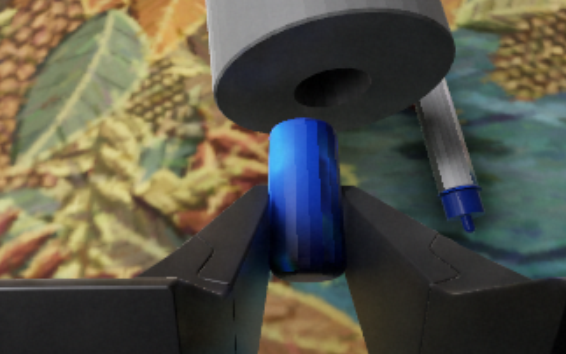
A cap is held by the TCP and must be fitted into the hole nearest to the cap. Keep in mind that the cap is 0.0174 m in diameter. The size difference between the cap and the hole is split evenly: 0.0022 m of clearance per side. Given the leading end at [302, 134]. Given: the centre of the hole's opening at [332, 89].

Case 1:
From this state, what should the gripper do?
Tilt the cap's rear end 6° to the right and 6° further from the camera, pivoting on its leading end. Shift the cap 10 mm to the right and 6 mm further from the camera. Then guide it straight in.
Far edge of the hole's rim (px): [333, 106]
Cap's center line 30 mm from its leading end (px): [307, 250]
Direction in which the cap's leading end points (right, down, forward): [0.00, -0.90, 0.44]
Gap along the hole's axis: 14 mm
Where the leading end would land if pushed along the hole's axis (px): [295, 86]
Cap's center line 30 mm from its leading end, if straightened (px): [321, 251]
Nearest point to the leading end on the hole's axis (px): [341, 135]
